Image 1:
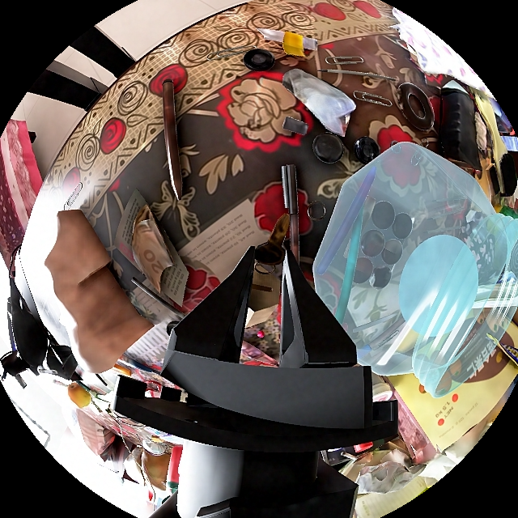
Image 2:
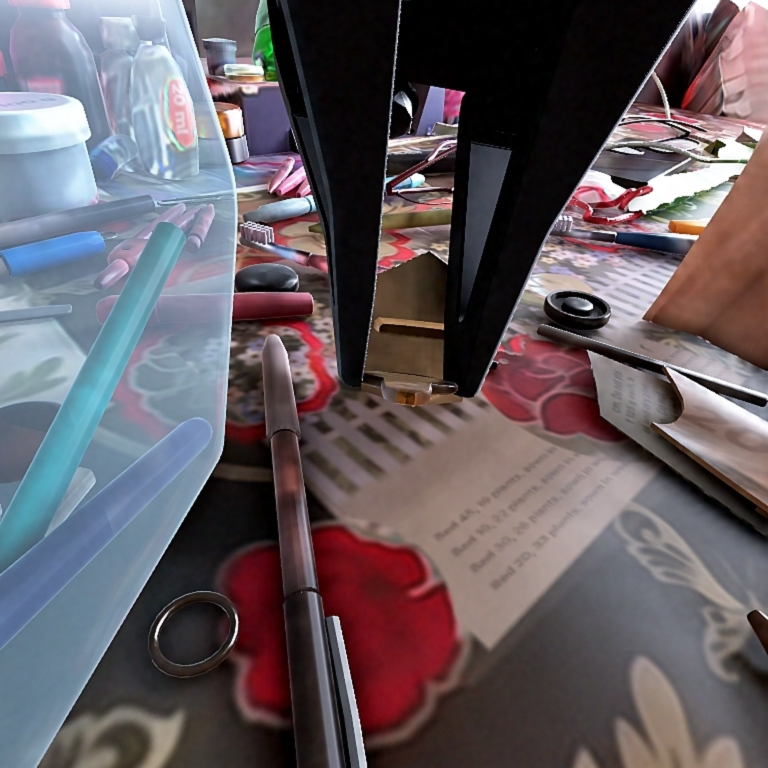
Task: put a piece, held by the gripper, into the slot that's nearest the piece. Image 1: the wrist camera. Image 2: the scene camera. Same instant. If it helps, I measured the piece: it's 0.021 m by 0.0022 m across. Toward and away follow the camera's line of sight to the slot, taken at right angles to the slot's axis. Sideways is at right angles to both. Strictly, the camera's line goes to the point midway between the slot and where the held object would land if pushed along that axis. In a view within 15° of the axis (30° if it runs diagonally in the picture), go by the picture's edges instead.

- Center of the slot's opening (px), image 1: (257, 287)
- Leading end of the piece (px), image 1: (262, 273)
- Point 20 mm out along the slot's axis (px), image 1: (264, 271)
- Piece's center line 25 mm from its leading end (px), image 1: (271, 251)
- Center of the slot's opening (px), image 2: (420, 329)
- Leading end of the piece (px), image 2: (406, 376)
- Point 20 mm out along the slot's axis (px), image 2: (422, 323)
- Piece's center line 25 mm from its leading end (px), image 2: (406, 383)
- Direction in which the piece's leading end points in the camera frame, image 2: [0.04, -0.07, 1.00]
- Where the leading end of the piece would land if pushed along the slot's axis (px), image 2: (406, 376)
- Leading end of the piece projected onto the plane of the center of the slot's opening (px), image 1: (262, 273)

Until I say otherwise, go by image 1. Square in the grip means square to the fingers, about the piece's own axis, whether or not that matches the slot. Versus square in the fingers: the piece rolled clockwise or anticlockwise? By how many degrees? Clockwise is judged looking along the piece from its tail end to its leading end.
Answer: 1 degree clockwise

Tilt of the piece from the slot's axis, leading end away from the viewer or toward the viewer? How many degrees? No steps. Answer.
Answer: 1 degree toward

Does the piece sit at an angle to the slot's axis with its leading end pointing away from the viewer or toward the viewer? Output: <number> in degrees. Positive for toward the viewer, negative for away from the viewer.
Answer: 1

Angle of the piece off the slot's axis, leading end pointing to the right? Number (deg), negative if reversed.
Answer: 1

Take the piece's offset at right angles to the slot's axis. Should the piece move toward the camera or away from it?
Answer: toward

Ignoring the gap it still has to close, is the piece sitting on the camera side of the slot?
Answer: No

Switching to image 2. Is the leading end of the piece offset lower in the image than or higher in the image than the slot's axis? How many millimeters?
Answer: 11 mm lower

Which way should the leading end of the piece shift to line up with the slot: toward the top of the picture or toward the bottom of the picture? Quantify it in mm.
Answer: 11 mm up

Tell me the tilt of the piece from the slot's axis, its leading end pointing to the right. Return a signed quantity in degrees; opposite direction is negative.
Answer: 0
